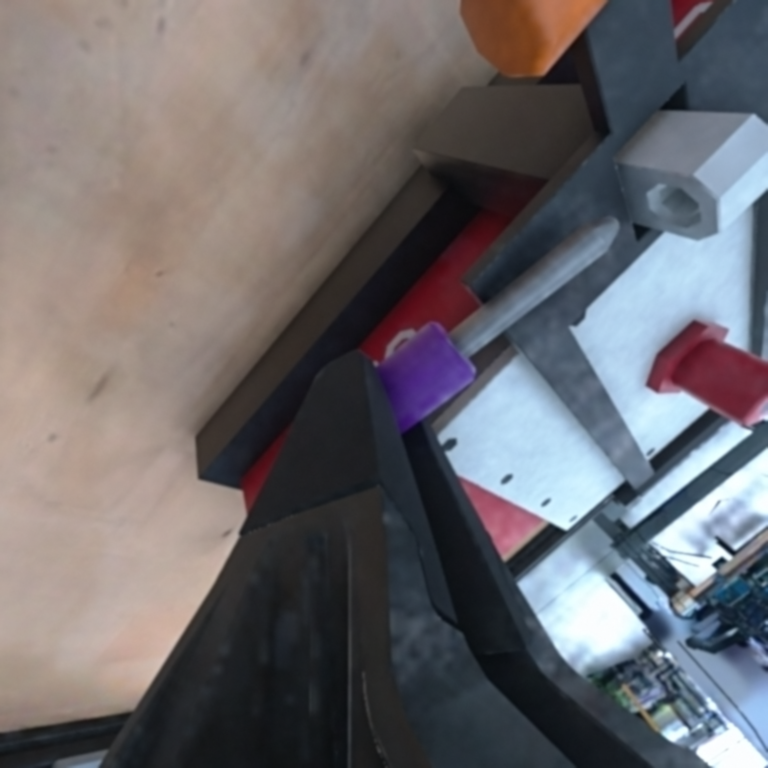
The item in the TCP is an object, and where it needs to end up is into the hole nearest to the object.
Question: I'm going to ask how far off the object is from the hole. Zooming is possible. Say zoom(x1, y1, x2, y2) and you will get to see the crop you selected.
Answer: zoom(408, 0, 768, 360)
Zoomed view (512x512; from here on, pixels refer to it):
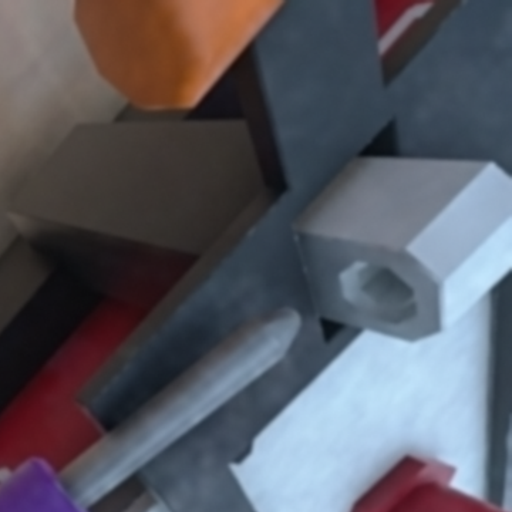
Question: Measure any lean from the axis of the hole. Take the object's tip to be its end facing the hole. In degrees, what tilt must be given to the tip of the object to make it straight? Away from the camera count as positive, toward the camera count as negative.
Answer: +5°
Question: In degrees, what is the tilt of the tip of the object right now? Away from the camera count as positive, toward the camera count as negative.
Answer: -5°
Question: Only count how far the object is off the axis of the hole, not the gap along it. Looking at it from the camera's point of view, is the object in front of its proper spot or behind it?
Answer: front
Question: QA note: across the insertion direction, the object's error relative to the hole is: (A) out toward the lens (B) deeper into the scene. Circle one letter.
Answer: A
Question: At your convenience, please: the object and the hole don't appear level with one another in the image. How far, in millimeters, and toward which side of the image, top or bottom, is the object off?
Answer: Toward the top, 5 mm
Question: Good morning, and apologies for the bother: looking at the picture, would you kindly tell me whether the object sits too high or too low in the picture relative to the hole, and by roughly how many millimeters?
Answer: Too high, by 5 mm
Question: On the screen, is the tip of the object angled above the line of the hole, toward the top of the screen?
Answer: No
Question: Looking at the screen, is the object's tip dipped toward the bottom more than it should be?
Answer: Yes
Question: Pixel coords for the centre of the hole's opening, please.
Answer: (378, 293)
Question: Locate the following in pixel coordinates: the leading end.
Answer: (294, 315)
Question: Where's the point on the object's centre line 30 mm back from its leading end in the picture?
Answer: (93, 474)
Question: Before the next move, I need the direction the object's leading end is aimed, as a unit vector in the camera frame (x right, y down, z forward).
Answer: [0.75, -0.60, -0.29]
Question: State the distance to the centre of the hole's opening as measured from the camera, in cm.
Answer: 9.2 cm
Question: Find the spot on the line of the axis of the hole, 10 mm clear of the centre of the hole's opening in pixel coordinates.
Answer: (315, 355)
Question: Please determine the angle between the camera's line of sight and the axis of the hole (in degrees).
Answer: 61°
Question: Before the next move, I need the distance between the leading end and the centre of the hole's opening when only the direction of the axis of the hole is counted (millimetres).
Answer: 11 mm
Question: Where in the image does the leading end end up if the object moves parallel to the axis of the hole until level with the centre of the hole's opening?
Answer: (367, 241)
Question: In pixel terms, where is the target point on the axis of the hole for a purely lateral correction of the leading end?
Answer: (310, 360)
